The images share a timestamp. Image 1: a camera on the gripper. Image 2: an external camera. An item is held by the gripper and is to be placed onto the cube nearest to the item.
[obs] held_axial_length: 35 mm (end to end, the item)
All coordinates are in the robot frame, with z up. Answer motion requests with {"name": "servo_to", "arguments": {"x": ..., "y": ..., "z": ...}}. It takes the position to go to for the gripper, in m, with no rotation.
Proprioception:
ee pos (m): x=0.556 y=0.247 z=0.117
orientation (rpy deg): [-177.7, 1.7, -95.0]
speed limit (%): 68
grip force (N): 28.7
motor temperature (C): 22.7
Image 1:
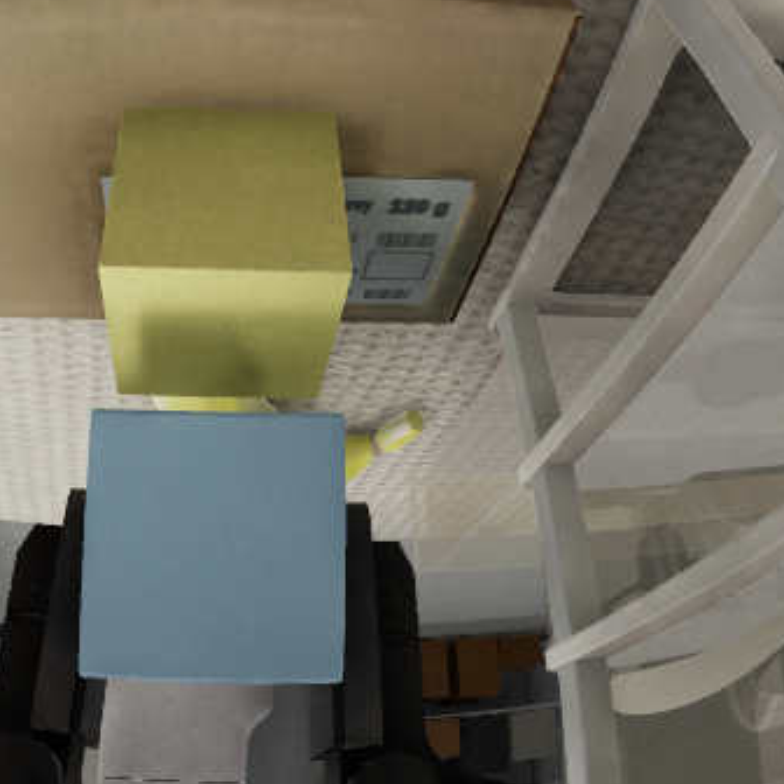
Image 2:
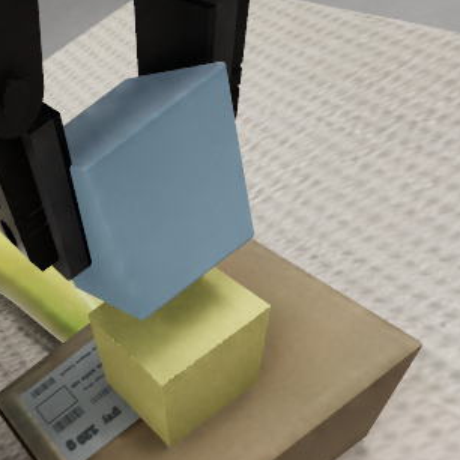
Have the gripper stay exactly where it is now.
{"name": "servo_to", "arguments": {"x": 0.556, "y": 0.247, "z": 0.117}}
